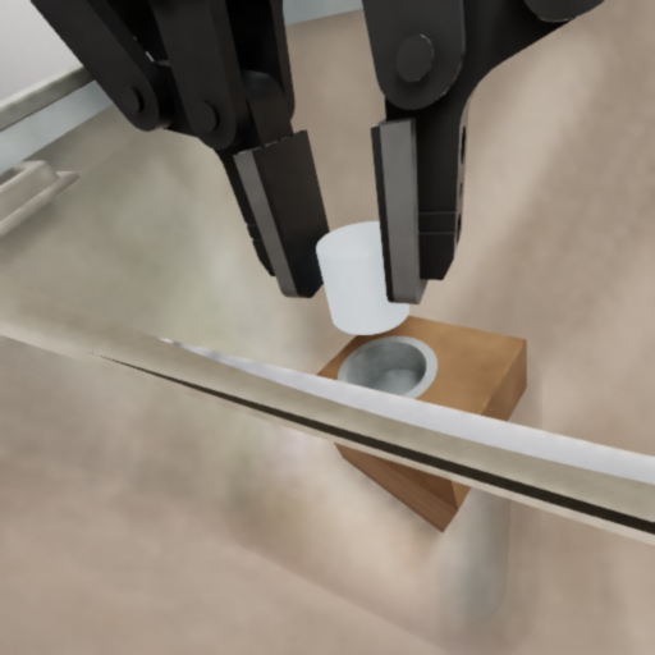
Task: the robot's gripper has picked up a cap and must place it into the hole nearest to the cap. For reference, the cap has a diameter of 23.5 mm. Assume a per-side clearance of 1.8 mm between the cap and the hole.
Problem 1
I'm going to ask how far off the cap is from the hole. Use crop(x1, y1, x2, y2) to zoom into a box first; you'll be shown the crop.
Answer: crop(240, 150, 510, 420)
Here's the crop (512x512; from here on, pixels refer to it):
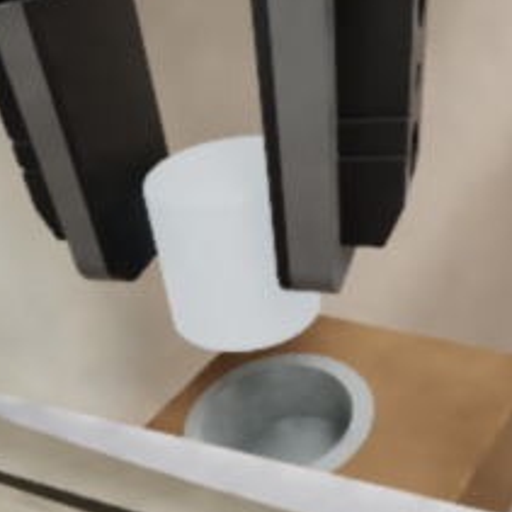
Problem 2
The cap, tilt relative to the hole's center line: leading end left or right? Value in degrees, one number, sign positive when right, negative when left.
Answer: -8
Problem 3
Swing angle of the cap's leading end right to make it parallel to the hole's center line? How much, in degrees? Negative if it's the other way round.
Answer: 8
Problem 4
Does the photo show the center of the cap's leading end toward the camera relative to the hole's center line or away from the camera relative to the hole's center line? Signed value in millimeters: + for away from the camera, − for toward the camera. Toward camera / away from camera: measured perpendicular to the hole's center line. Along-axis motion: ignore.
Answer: 1.9
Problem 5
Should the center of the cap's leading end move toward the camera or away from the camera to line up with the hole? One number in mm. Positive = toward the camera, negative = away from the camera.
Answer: 1.9
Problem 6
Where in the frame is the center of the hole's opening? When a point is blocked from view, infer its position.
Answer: (274, 415)
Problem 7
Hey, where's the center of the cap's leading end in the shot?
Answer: (245, 307)
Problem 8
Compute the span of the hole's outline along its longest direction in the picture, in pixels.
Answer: 154
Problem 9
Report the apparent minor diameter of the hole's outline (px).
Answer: 105
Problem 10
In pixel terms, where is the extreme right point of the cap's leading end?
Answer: (317, 292)
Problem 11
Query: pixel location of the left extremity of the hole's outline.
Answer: (201, 437)
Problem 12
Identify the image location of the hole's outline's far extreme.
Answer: (259, 369)
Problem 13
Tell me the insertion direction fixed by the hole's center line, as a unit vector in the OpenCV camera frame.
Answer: [0.33, 0.78, 0.54]
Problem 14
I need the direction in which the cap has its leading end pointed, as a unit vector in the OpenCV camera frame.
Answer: [0.20, 0.80, 0.56]
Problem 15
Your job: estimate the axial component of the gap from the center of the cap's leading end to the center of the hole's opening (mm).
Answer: 22.3
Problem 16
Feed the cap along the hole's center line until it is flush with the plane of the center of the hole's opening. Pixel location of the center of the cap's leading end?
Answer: (277, 406)
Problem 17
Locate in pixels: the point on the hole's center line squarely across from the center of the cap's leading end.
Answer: (240, 315)
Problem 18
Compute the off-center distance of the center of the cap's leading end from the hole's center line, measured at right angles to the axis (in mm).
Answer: 2.2
